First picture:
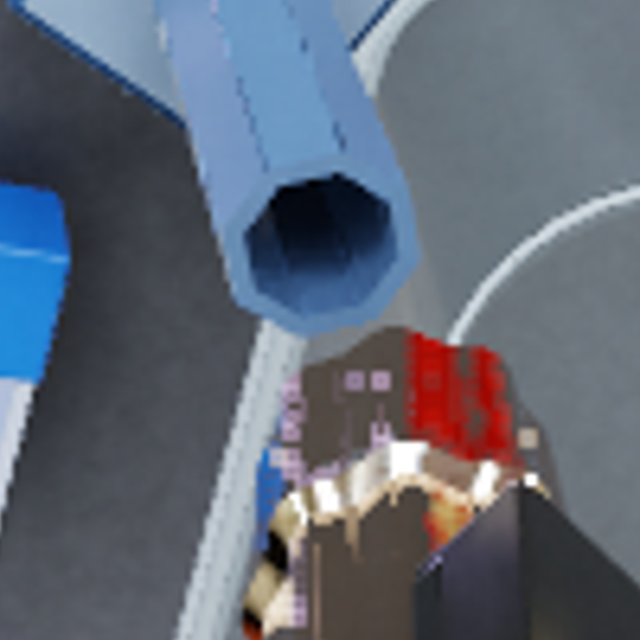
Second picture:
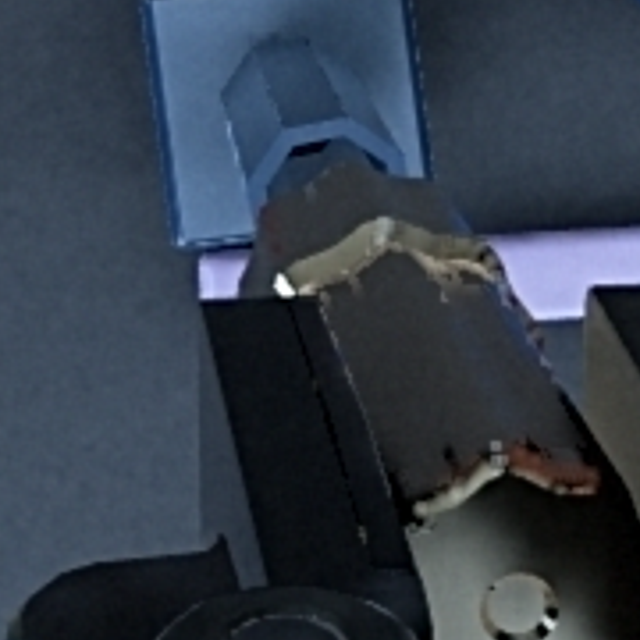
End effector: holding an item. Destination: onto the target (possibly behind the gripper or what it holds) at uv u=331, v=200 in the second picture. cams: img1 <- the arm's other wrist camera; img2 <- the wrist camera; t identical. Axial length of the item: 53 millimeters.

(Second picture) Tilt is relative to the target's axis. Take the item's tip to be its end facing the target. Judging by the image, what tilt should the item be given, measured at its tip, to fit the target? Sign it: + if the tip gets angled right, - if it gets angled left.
4°
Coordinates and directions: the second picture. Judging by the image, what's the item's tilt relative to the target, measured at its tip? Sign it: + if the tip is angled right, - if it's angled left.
-4°
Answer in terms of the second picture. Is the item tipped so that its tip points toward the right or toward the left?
Its tip points toward the left.
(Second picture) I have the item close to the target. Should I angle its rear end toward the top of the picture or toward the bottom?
Top
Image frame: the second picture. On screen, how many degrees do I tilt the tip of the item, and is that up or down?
6°, down
